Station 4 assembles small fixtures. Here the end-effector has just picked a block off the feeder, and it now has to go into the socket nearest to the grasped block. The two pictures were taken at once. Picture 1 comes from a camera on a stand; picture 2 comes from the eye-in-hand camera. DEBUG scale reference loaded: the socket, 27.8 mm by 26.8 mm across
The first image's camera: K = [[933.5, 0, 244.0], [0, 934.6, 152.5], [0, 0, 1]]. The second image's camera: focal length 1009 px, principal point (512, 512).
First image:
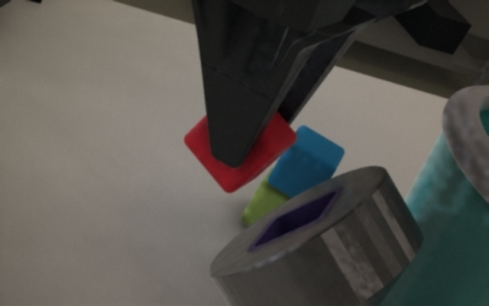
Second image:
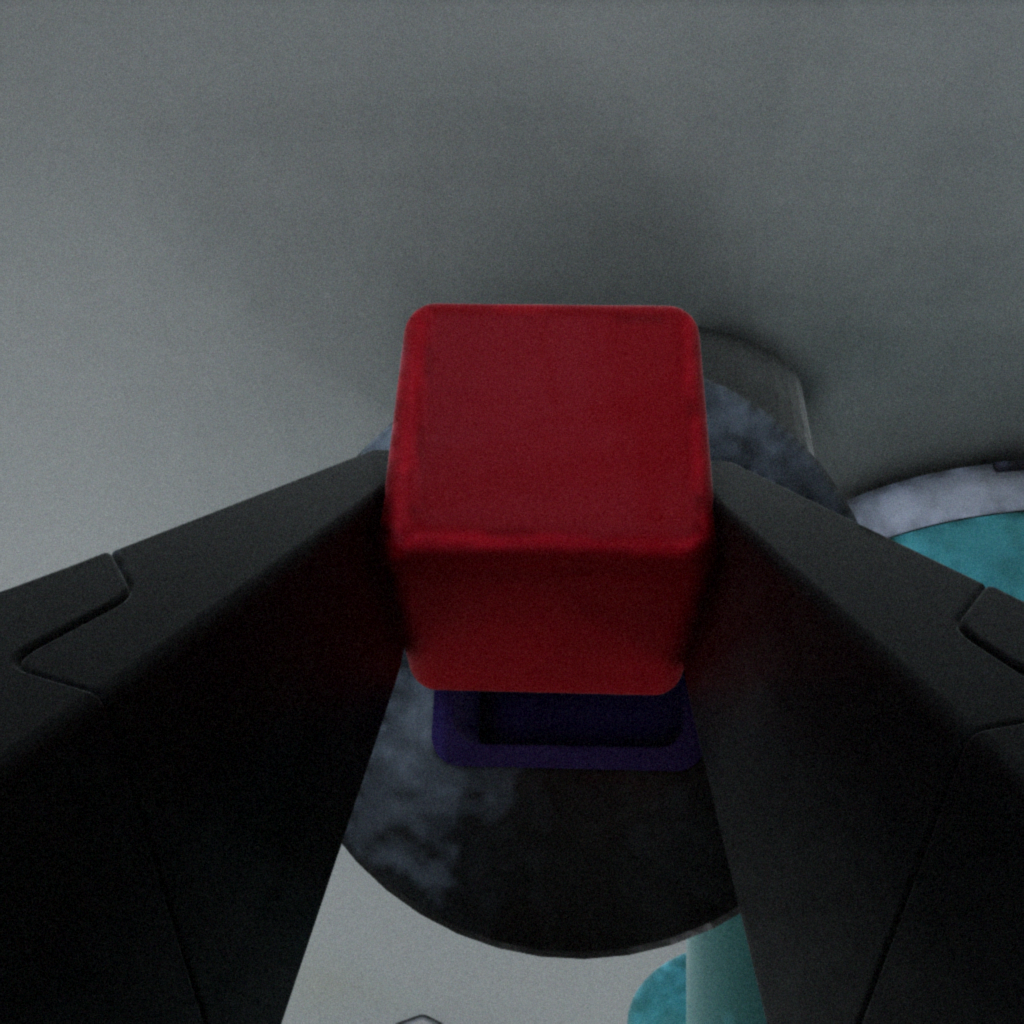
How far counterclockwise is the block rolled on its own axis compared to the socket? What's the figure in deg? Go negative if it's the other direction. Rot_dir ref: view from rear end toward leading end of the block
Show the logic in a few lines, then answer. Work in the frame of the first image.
Across its leading end, its midline runs from (241, 188) to (289, 145)
Matched to the socket, that would run from (241, 188) to (288, 145)
So it's rolled about 1° counterclockwise
Answer: 1
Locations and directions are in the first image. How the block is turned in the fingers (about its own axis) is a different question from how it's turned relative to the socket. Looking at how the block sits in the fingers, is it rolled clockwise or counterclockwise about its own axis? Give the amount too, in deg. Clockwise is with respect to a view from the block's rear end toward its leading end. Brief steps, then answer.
Across its leading end, its midline runs from (241, 188) to (289, 145)
Square in the fingers, that would run from (241, 188) to (288, 145)
So it's rolled about 1° counterclockwise
Answer: 1° counterclockwise
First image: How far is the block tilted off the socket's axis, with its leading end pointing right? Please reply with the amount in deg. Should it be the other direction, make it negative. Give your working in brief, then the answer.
Leading end at (264, 167)
10 mm back along its center line: (246, 145)
If it were straight, that would be at (250, 143)
The difference has a component of 4.6 px left
At about 2.83 px/mm, that's 4.6 / 2.83 = 1.6 mm
Its rear end leans asin(1.6 / 10) = 9° that way, so its leading end points right
Answer: 9
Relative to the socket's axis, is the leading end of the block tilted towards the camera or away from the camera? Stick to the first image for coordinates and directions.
Towards
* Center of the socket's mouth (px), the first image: (295, 218)
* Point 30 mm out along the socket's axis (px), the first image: (253, 147)
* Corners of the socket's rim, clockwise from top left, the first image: (276, 218), (338, 189), (317, 219), (252, 248)
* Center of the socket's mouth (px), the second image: (568, 626)
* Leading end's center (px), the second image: (547, 578)
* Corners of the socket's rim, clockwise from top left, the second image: (463, 517), (680, 513), (684, 748), (451, 743)
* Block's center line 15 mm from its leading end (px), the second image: (548, 494)
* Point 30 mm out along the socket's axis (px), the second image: (532, 558)
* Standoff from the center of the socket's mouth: 21.6 mm
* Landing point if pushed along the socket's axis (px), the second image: (570, 624)
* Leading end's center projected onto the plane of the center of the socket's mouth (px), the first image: (295, 218)
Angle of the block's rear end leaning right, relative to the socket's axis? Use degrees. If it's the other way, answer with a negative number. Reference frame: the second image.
8
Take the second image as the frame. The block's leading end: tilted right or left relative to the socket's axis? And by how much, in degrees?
8° left
